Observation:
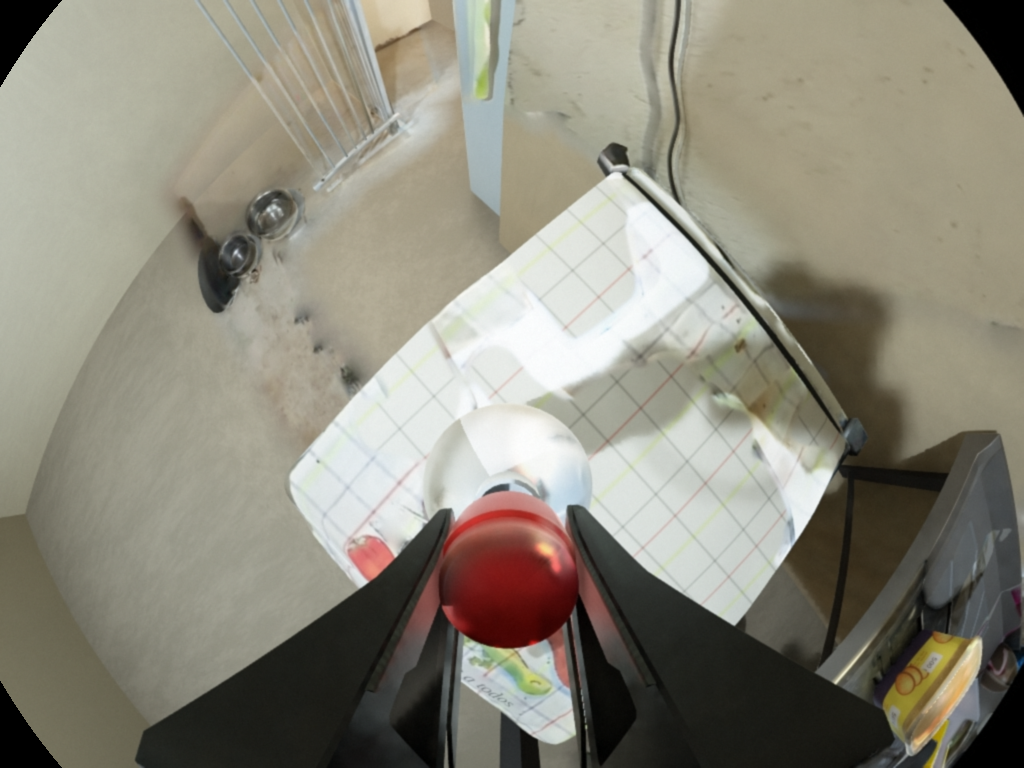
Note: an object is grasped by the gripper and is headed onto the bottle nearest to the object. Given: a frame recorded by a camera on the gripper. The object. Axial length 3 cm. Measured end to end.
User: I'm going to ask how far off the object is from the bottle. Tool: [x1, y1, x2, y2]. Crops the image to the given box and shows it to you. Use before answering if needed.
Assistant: [400, 400, 620, 620]
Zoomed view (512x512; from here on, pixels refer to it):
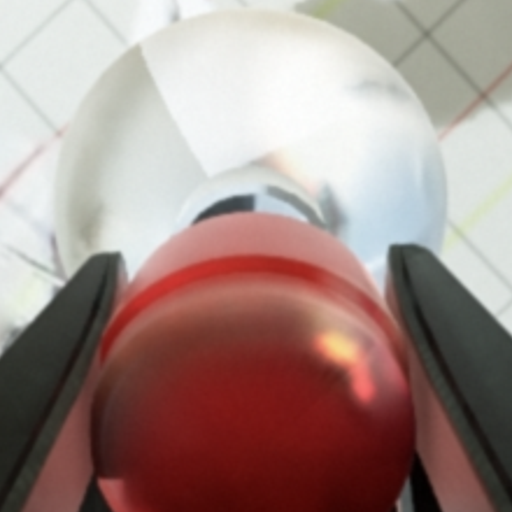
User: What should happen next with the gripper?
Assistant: Move the object 1.6 mm toward the top of the picture. Then push it straight on.
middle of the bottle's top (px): x=250, y=264
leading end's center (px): x=253, y=337
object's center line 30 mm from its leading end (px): x=253, y=454
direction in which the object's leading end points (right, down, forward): [-0.01, 0.08, 1.00]
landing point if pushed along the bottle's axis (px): x=252, y=276
